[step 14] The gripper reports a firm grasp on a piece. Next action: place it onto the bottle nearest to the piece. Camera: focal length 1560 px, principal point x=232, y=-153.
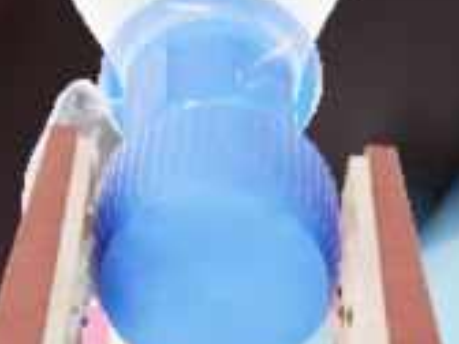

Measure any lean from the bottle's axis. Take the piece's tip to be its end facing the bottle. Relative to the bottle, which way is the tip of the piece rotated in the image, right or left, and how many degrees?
Right, 3 degrees
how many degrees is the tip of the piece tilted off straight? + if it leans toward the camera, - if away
-7°
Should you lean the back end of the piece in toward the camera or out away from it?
away
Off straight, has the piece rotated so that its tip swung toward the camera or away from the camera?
Away from the camera
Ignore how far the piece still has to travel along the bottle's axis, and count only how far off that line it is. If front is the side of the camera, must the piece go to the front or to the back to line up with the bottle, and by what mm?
To the back, 3.0 mm.
